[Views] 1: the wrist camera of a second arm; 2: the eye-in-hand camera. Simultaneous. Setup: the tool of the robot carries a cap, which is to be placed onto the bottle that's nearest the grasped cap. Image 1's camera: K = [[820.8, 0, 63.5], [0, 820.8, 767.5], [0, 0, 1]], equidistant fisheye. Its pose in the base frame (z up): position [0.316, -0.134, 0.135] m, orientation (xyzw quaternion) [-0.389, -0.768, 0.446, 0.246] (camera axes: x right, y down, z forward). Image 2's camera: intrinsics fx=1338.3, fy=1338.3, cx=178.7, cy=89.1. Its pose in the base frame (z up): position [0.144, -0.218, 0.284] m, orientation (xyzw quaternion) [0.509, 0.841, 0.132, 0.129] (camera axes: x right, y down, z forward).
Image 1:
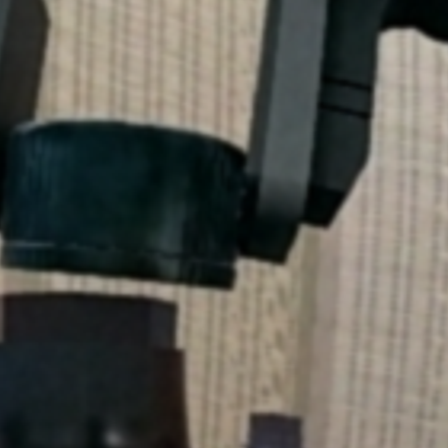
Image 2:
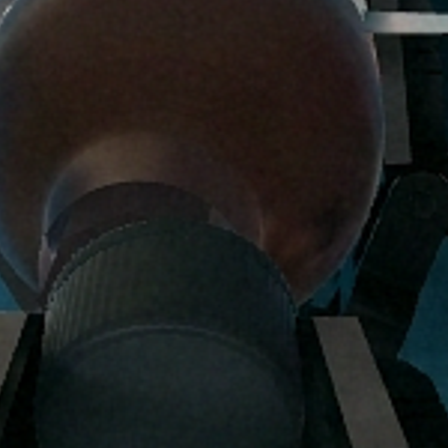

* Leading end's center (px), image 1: (116, 276)
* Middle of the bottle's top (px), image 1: (83, 298)
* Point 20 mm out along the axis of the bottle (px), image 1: (88, 153)
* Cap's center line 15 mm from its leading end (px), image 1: (127, 165)
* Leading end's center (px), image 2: (172, 322)
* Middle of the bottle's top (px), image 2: (139, 302)
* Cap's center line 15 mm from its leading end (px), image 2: (168, 406)
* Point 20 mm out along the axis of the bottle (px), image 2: (118, 396)
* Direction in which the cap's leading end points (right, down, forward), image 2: [0.02, -0.46, 0.89]
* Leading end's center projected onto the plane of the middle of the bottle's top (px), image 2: (174, 309)
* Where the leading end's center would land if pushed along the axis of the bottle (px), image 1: (115, 298)
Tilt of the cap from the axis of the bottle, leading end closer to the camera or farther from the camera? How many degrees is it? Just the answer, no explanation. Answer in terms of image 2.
Closer, 6°
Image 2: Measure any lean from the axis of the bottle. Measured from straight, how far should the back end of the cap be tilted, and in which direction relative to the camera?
6°, toward the camera
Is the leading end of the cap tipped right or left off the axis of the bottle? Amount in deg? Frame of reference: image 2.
Left, 5°
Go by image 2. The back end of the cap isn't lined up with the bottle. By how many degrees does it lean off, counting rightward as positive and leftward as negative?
+5°
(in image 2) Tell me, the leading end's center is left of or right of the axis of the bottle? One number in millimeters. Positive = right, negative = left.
4.3
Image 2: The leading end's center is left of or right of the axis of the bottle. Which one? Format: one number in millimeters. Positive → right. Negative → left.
4.3
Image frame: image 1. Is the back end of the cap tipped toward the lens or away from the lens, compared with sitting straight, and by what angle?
Toward the lens, 7°
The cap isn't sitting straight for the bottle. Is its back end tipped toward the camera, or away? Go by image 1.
Toward
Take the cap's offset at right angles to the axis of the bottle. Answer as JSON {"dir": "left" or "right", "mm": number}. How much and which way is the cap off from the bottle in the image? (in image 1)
{"dir": "right", "mm": 4.1}
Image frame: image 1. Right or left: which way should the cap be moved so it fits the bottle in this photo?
left
